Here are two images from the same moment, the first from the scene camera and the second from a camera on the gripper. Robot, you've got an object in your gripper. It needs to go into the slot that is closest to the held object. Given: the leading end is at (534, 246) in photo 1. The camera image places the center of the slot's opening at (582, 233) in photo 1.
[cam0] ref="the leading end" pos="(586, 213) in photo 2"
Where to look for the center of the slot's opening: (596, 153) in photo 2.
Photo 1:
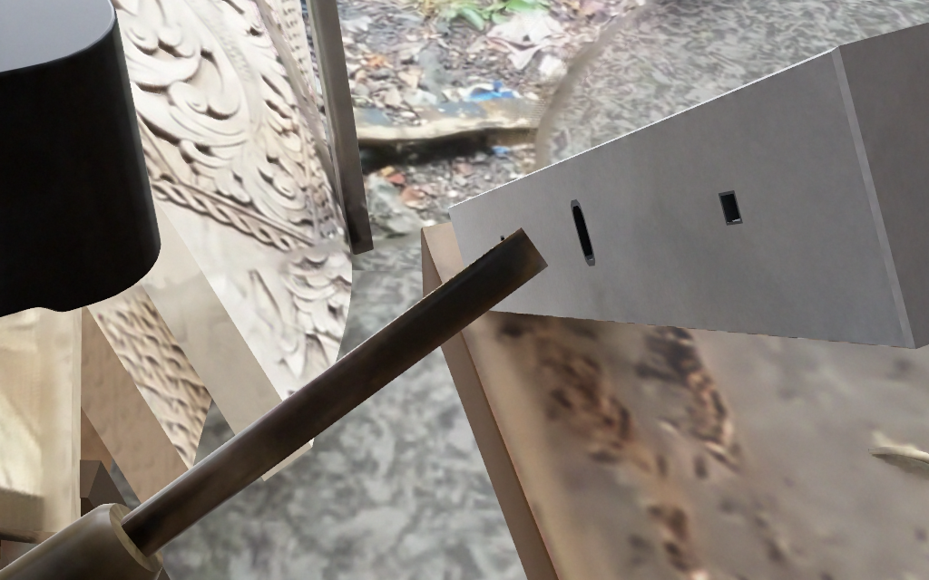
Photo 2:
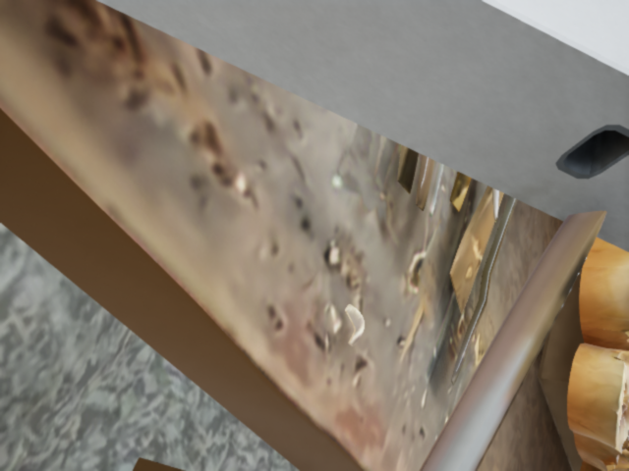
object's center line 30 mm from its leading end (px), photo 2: (474, 421)
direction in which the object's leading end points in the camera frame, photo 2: [0.51, -0.85, 0.12]
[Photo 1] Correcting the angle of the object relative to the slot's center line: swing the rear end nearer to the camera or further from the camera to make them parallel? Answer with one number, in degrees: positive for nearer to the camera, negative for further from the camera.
9
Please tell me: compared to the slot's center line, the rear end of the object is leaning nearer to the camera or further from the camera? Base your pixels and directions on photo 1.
further
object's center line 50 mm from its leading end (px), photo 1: (315, 406)
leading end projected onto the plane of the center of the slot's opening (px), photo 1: (582, 232)
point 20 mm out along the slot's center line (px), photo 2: (573, 283)
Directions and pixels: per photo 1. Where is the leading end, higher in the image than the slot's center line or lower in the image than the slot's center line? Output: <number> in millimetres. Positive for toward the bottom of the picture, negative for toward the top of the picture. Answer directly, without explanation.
-0.1
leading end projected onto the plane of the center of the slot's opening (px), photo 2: (597, 153)
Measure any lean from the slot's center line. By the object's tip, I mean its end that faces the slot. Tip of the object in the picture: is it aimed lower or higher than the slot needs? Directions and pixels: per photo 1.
higher
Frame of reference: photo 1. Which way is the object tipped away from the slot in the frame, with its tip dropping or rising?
rising
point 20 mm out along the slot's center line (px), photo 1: (483, 261)
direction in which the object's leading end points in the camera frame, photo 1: [0.81, -0.59, 0.05]
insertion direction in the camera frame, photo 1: [0.94, -0.28, 0.20]
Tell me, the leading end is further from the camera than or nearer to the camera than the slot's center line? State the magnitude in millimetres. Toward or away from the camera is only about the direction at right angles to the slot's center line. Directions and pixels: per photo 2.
0.0 mm
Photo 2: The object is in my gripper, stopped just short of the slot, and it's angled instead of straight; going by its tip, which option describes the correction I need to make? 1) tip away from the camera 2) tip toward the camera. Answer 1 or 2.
1
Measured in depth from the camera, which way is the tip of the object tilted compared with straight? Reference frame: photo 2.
Toward the camera
